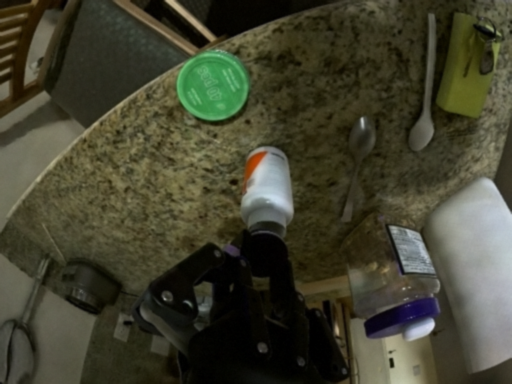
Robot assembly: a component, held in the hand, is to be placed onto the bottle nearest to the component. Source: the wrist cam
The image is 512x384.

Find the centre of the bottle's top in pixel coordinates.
(267, 232)

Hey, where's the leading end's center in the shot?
(261, 249)

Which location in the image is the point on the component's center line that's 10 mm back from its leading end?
(263, 255)

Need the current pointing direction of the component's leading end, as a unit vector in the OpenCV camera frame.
[-0.10, -0.25, 0.96]

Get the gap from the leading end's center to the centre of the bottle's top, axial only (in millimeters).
17.7 mm

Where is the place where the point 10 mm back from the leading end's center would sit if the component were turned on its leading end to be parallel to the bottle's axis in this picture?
(261, 259)

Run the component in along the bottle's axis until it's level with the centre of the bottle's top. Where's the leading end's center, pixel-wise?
(262, 232)

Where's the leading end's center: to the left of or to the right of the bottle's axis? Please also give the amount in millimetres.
Left, 4.3 mm

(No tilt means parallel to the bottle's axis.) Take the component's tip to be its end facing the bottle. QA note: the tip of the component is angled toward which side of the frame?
Left

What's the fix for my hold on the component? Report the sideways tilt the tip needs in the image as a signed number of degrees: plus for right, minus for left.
8°

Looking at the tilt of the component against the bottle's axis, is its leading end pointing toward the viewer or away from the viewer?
Away
